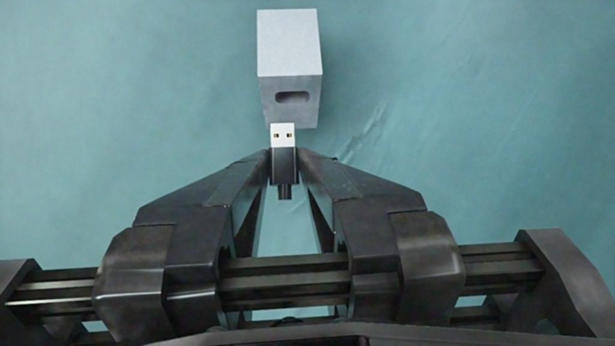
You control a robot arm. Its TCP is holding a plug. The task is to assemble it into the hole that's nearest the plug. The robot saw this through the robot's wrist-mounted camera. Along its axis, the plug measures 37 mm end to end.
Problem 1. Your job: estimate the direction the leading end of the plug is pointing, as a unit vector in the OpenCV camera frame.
[-0.05, -0.98, 0.18]
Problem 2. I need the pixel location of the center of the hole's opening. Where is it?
(292, 97)
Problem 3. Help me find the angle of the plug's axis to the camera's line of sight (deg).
72
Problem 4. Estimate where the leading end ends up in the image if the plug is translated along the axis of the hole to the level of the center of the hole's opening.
(281, 101)
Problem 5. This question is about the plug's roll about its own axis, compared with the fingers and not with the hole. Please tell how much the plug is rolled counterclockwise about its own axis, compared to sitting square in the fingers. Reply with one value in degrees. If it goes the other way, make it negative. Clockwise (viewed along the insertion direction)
-1
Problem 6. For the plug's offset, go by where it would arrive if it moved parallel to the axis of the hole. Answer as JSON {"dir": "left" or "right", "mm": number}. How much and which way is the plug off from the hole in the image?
{"dir": "left", "mm": 5.6}
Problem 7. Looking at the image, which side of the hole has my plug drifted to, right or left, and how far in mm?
Left, 5.6 mm
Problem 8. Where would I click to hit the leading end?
(282, 124)
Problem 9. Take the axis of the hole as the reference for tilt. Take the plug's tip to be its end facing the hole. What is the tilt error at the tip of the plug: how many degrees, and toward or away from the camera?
13° toward the camera
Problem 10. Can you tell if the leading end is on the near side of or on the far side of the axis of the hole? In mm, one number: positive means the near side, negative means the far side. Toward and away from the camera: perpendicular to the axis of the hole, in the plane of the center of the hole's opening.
-2.8
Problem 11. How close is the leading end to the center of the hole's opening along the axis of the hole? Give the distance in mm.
13.9 mm
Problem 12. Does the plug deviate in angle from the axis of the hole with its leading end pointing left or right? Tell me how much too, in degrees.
0 degrees
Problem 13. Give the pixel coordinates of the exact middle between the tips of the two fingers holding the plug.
(283, 157)
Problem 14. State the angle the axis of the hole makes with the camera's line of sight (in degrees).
55
